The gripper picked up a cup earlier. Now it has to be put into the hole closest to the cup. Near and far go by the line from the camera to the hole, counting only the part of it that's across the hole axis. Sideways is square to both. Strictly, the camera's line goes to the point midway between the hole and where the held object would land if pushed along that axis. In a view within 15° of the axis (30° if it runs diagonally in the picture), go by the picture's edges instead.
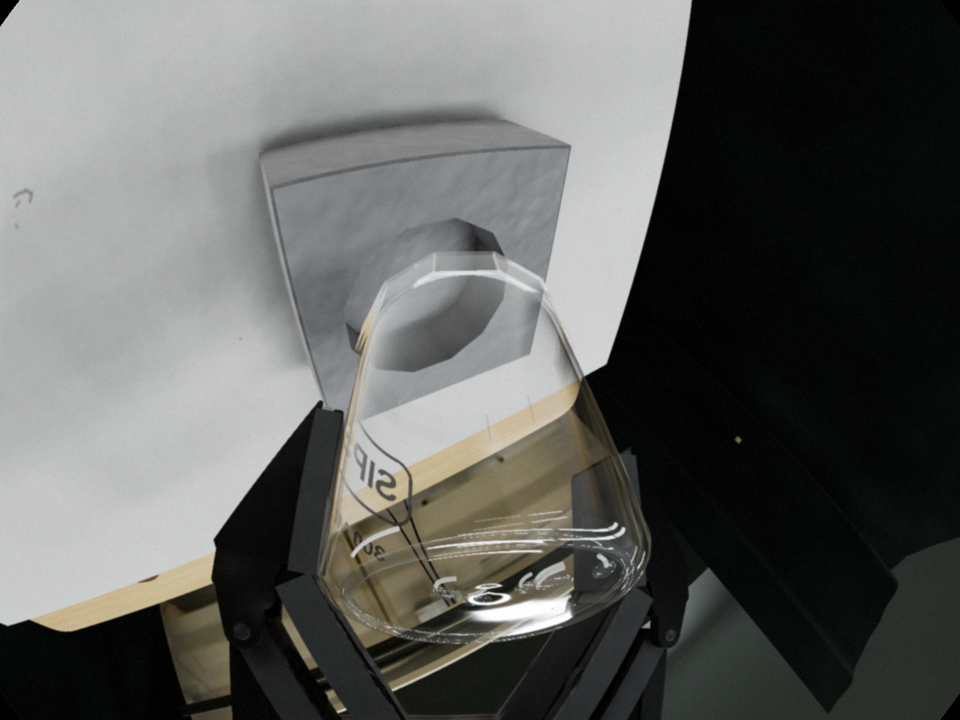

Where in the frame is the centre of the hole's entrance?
x=432, y=303
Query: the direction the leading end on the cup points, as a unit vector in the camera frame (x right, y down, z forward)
[-0.08, -0.59, 0.81]
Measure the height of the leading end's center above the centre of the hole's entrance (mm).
28.3
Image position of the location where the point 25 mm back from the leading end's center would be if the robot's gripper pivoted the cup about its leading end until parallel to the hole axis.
x=500, y=389
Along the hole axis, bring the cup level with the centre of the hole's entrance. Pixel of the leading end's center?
x=430, y=303
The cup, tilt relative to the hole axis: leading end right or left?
Right
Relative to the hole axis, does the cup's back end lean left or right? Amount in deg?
18° left
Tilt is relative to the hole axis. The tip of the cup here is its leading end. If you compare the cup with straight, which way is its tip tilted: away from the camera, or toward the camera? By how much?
Away from the camera, 22 degrees
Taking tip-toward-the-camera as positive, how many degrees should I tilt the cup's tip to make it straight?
22 degrees
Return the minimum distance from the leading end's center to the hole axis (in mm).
0.6
